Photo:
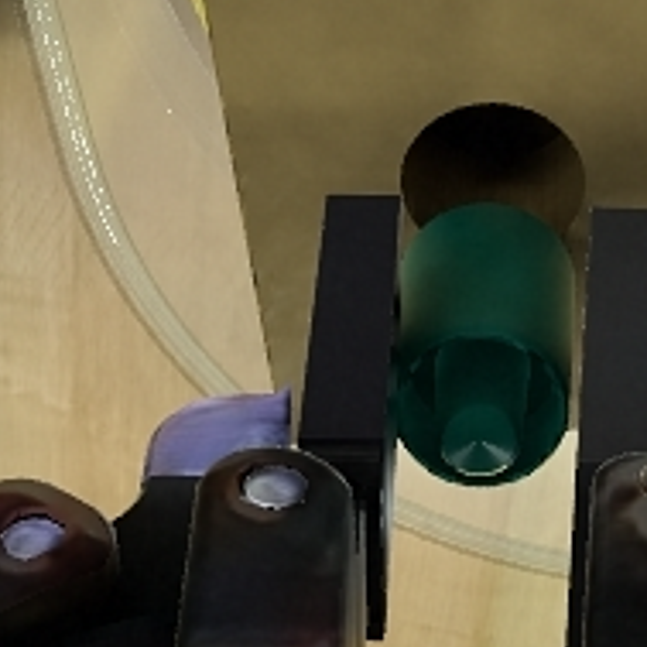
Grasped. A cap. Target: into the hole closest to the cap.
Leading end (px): [486, 285]
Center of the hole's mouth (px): [492, 183]
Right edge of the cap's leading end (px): [575, 289]
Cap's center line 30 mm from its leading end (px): [480, 410]
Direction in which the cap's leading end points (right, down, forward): [0.04, -0.39, 0.92]
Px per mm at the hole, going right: 9.4
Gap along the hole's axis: 6.9 mm
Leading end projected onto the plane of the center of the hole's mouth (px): [488, 249]
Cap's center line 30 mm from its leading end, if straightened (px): [478, 465]
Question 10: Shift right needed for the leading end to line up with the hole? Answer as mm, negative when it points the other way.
+0.1
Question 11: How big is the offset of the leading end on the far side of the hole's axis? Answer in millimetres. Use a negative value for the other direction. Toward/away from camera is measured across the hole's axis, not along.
+8.4
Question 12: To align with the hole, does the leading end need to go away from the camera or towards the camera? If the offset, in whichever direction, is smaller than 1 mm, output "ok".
Towards
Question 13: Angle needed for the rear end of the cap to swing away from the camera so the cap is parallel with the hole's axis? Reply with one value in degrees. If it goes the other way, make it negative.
+12
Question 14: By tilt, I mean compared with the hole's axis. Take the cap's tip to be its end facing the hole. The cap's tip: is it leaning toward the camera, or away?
away
